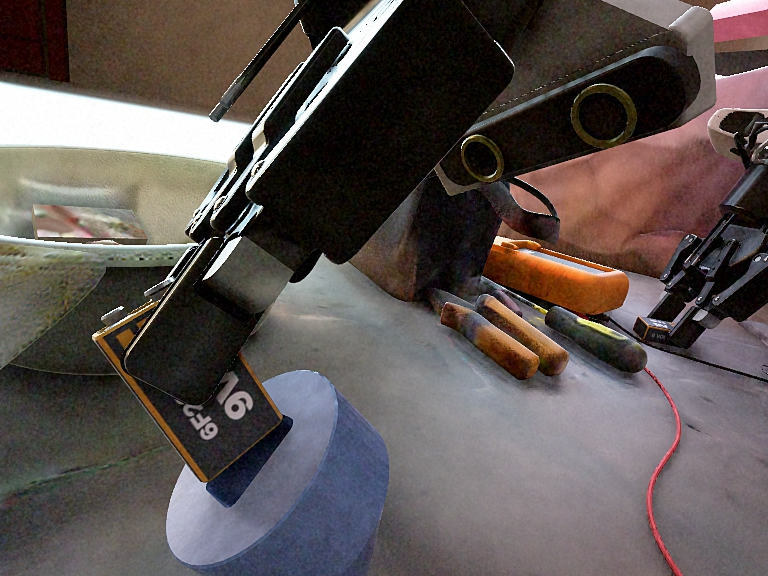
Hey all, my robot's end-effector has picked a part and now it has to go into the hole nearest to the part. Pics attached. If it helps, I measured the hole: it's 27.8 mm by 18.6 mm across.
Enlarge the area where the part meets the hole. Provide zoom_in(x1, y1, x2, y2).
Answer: zoom_in(40, 236, 380, 576)
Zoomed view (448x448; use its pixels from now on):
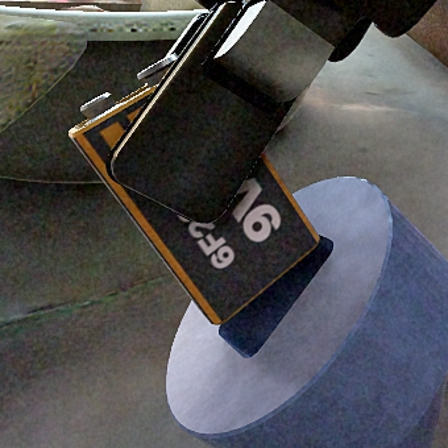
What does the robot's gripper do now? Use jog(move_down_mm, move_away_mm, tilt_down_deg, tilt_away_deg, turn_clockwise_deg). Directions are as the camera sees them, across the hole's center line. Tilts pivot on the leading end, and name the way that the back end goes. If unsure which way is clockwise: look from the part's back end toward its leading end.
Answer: jog(0.2, 0.5, 14, -8, -3)
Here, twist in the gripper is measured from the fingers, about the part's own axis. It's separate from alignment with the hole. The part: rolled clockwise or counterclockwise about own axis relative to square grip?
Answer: Counterclockwise
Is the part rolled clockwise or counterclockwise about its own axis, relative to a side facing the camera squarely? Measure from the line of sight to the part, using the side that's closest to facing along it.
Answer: Counterclockwise
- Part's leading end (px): [261, 274]
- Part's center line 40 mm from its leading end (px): [150, 116]
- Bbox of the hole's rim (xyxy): [214, 224, 338, 363]
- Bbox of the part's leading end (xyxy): [197, 227, 325, 331]
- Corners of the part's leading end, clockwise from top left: [197, 307], [297, 227], [325, 240], [216, 331]
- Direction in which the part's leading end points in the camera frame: [0.46, 0.85, 0.26]
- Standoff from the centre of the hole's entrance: 5.2 mm
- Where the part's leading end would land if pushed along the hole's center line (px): [277, 287]
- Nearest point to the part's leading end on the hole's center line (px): [259, 274]
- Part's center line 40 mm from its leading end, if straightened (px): [111, 153]
